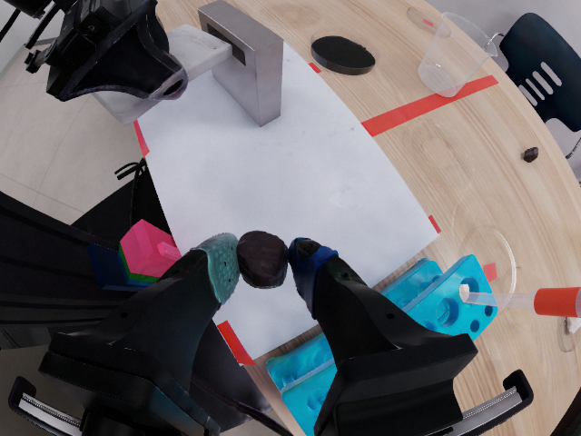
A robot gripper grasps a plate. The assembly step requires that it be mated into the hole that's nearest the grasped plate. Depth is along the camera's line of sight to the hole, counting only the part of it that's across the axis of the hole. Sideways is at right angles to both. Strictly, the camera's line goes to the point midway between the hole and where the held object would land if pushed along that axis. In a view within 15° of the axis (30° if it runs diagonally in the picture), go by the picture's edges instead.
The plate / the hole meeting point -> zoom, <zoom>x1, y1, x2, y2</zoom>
<zoom>80, 0, 290, 210</zoom>
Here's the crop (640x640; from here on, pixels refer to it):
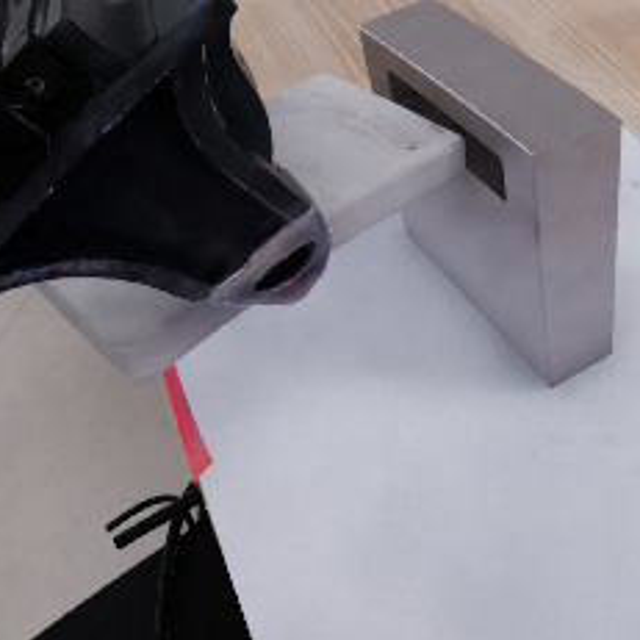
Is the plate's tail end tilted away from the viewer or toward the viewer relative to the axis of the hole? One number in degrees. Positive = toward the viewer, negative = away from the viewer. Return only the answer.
17
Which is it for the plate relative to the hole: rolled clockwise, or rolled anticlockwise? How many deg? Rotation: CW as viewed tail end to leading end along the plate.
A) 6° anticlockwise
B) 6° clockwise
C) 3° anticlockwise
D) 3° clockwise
D
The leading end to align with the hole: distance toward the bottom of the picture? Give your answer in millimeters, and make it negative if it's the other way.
9.4
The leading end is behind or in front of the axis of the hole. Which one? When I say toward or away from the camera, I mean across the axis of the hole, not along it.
behind
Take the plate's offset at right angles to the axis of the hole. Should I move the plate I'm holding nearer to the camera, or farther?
I should move it nearer.
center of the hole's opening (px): (442, 129)
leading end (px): (393, 117)
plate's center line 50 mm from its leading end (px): (244, 196)
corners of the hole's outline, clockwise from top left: (386, 68), (502, 159), (507, 203), (394, 107)
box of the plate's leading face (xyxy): [327, 69, 470, 174]
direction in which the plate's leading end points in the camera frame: [0.60, -0.70, 0.39]
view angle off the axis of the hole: 70°
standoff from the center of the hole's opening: 7.9 mm
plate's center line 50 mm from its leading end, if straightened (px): (231, 201)
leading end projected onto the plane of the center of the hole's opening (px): (417, 106)
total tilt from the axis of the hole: 17°
